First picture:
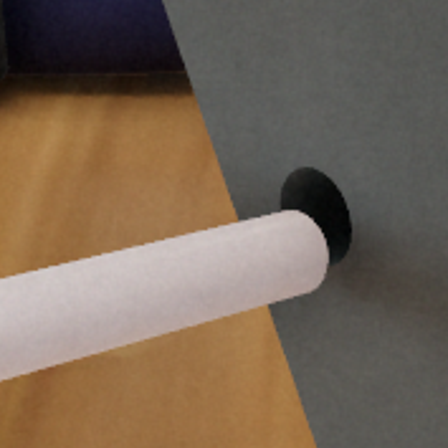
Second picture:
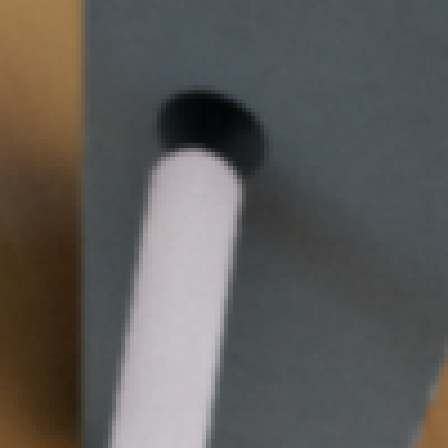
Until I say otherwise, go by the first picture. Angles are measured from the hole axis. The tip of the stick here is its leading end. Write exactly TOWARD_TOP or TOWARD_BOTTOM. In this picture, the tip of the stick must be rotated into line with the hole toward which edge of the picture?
TOWARD_TOP
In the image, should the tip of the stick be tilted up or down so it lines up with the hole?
up
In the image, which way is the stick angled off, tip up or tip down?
Tip down
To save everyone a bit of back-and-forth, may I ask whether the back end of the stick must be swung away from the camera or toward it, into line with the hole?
Away
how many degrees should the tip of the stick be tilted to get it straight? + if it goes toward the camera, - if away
+6°
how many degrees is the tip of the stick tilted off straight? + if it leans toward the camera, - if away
-6°
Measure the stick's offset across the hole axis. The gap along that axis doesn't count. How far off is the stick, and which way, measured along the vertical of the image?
2.3 mm toward the bottom
